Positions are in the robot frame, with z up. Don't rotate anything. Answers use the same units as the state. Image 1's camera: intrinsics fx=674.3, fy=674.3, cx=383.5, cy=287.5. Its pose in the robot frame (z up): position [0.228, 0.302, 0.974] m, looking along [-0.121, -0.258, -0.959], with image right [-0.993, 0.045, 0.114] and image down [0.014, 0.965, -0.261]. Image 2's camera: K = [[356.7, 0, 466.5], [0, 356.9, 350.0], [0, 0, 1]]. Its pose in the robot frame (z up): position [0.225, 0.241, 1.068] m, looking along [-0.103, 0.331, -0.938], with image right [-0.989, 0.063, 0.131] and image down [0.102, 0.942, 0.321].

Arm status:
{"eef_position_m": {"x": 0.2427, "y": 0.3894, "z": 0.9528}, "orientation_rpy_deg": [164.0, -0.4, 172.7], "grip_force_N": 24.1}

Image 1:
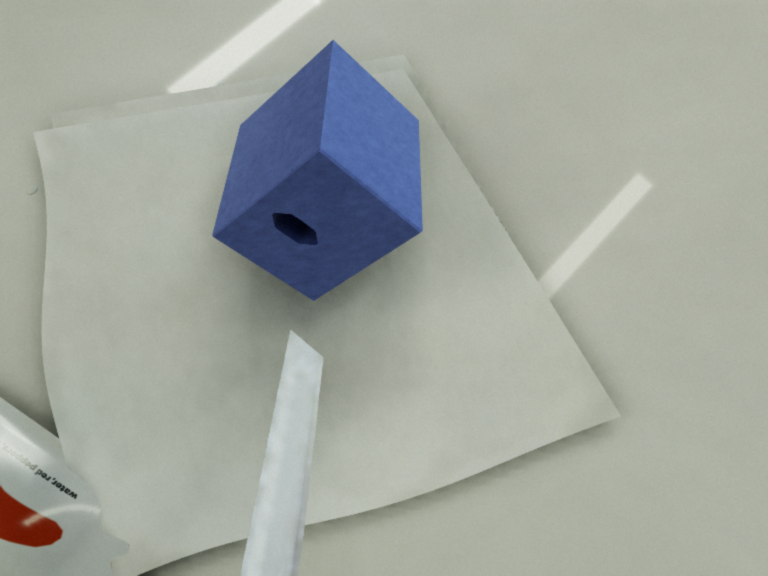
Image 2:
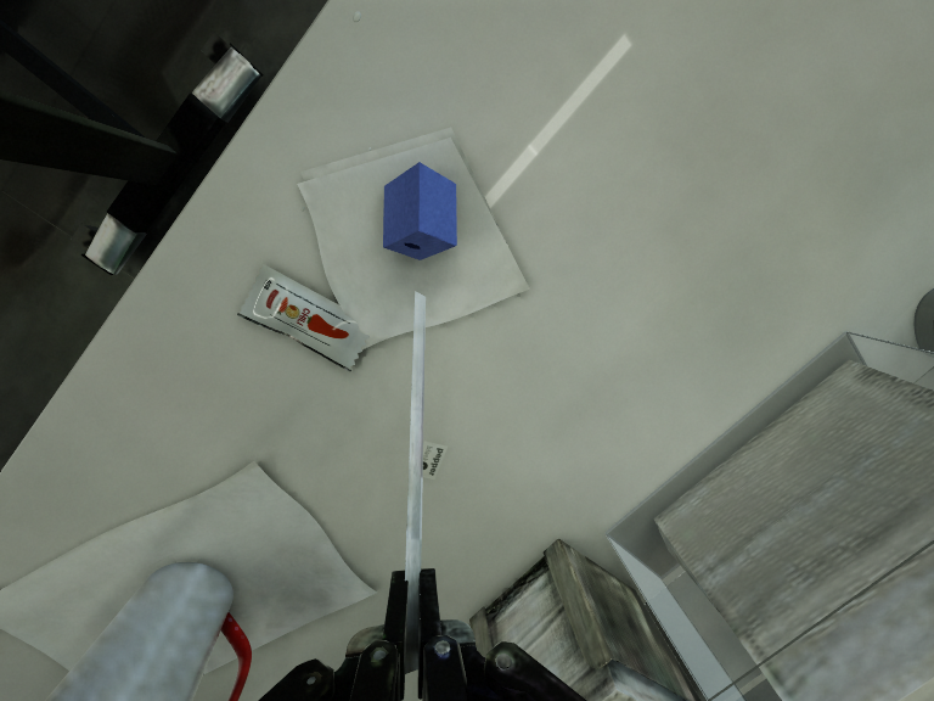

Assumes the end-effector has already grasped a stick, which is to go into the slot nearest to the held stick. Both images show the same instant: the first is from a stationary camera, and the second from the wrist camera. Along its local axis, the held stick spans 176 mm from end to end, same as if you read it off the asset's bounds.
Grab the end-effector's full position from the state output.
{"x": 0.2427, "y": 0.3894, "z": 0.9528}
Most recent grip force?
24.1 N
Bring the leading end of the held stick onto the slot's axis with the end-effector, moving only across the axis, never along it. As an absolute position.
{"x": 0.2478, "y": 0.3890, "z": 0.9524}
